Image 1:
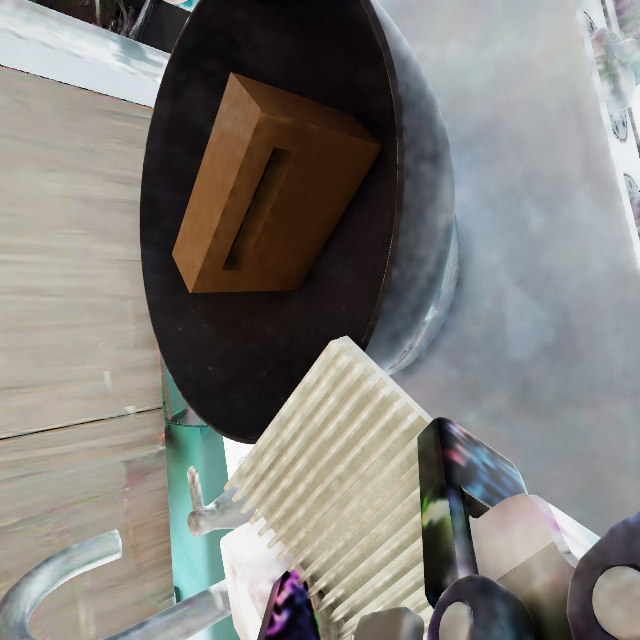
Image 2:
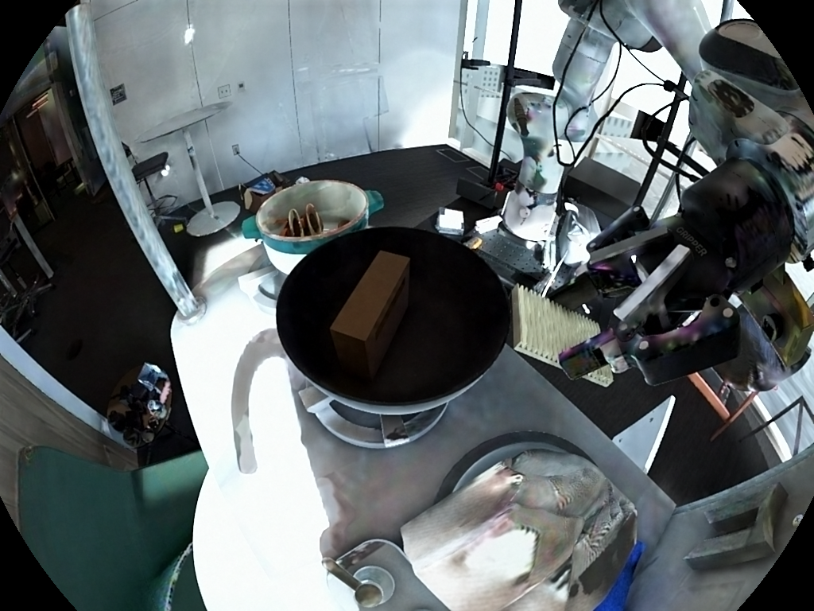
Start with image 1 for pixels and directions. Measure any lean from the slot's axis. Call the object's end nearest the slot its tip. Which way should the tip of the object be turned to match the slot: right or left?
Right
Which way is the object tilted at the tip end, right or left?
Left
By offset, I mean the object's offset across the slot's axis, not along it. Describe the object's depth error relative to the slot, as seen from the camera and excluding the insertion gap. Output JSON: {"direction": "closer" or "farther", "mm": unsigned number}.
{"direction": "closer", "mm": 21}
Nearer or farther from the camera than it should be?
nearer
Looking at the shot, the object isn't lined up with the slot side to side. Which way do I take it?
Right
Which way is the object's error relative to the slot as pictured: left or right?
Left
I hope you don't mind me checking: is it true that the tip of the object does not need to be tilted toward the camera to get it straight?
Yes
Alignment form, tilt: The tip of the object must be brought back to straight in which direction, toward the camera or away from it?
The tip must be brought back 7° away from the camera.
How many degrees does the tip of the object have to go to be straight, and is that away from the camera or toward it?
7°, away from the camera
